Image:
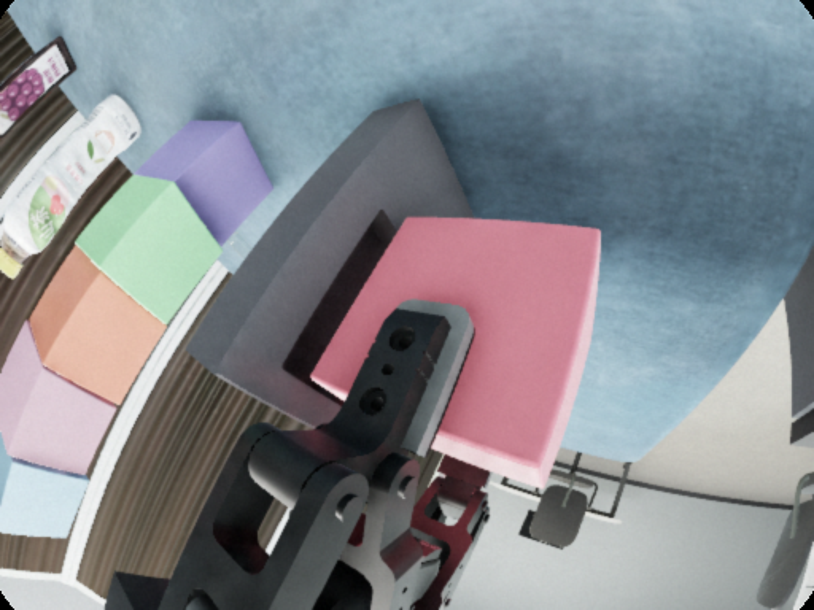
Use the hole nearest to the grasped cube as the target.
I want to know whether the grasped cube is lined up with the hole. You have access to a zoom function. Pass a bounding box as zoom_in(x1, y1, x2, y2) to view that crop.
zoom_in(160, 70, 660, 570)
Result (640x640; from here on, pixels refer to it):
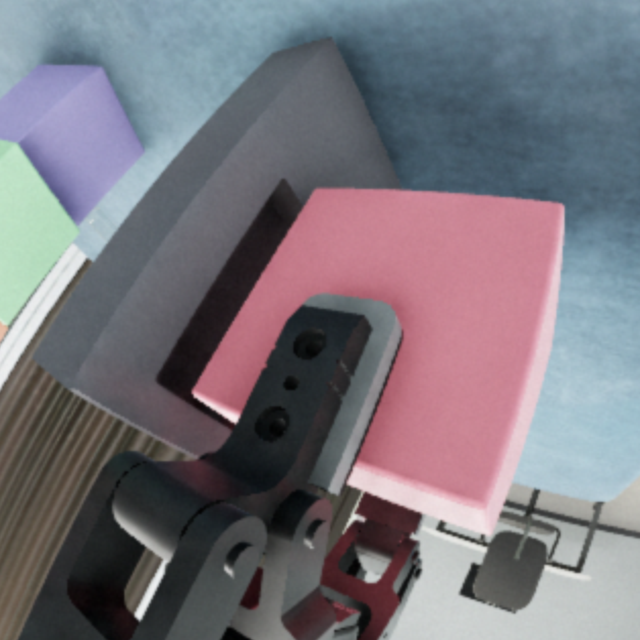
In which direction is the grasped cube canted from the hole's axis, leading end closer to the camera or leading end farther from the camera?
Closer
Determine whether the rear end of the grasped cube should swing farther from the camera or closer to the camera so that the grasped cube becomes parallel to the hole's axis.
Closer
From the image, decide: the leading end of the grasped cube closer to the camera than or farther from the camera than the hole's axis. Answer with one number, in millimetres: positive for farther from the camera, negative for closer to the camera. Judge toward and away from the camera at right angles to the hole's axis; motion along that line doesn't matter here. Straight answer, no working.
+5
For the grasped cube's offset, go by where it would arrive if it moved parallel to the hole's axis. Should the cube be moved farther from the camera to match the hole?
No
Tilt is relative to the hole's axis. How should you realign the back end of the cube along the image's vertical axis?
Tilt it up
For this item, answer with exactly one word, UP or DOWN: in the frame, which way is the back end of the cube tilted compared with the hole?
DOWN
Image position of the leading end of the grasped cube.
(308, 342)
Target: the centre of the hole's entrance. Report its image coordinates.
(286, 335)
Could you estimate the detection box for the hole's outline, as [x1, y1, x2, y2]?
[153, 176, 367, 464]
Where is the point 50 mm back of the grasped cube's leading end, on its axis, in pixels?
(459, 383)
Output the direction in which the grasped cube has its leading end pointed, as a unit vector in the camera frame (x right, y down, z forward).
[-0.82, -0.18, 0.54]
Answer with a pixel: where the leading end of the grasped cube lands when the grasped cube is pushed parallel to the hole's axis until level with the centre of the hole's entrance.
(295, 339)
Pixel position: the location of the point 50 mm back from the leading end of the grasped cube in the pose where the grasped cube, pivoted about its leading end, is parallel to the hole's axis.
(457, 376)
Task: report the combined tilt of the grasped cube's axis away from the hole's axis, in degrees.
4°
